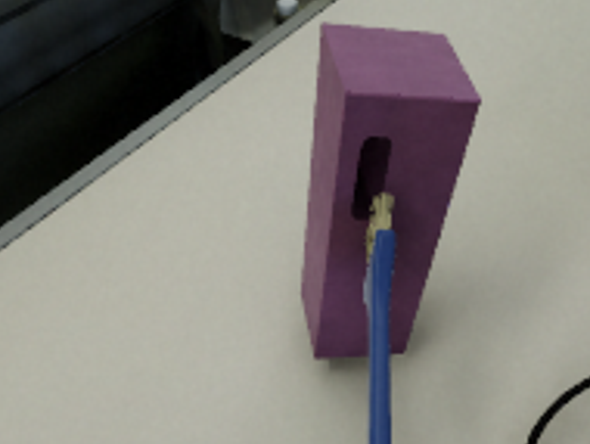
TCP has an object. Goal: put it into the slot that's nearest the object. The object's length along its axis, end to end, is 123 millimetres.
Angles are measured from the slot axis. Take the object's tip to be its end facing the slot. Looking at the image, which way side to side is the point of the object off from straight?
Right
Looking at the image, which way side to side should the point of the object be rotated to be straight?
Left
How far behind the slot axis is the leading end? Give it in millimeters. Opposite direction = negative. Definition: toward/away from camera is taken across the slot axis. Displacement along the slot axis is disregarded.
+11.2
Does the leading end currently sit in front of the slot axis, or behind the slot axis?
Behind
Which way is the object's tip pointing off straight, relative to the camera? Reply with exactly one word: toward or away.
away
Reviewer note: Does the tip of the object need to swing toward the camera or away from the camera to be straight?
The tip needs to swing 4° toward the camera.
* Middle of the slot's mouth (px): [370, 180]
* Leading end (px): [378, 219]
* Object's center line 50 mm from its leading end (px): [378, 365]
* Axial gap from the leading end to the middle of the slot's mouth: 1.3 mm
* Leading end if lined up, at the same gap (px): [371, 183]
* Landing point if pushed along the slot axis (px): [377, 216]
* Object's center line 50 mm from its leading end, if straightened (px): [426, 362]
